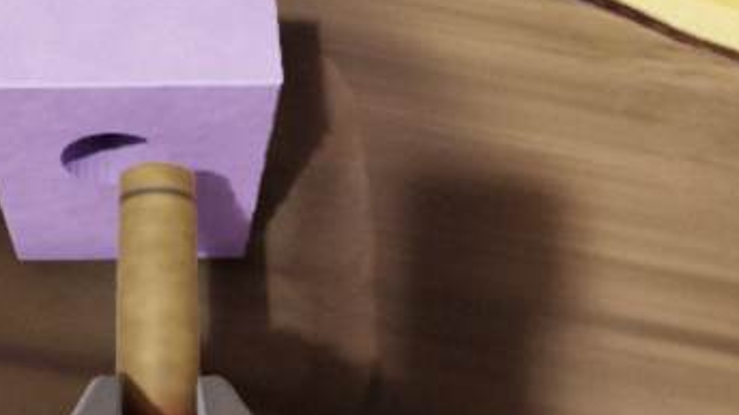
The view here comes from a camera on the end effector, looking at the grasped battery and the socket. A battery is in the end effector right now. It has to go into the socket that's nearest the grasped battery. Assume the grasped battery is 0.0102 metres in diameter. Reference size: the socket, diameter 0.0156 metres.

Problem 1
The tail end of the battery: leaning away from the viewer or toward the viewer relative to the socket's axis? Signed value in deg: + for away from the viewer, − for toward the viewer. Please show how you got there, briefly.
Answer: Leading end at [156, 168]
30 mm back along its center line: [158, 393]
If it were straight, that would be at [160, 389]
The difference has a component of 4.5 px away from the viewer
At about 2.18 px/mm, that's 4.5 / 2.18 = 2.1 mm
Its tail end leans asin(2.1 / 30) = 4° that way, so its leading end points toward the viewer
Answer: 4

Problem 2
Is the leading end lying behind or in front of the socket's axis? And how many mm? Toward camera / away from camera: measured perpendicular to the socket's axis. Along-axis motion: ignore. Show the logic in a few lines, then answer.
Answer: Leading end at [156, 168], socket at [113, 159]
Gap along the axis ≈ 7.6 mm
Pushed straight in, it lands at [155, 119]
Its miss has a component of 40.0 px toward the viewer
Scale that way ≈ 3.5 px/mm
Offset = 40.0 / 3.5 = 11.4 mm
Answer: 11.4 mm in front
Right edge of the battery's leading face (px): [194, 168]
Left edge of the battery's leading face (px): [119, 167]
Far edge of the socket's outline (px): [114, 184]
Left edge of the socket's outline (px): [60, 160]
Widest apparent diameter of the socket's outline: 105 px
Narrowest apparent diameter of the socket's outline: 51 px
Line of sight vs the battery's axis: 66°
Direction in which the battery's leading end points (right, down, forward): [-0.01, -0.91, 0.40]
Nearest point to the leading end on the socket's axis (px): [113, 205]
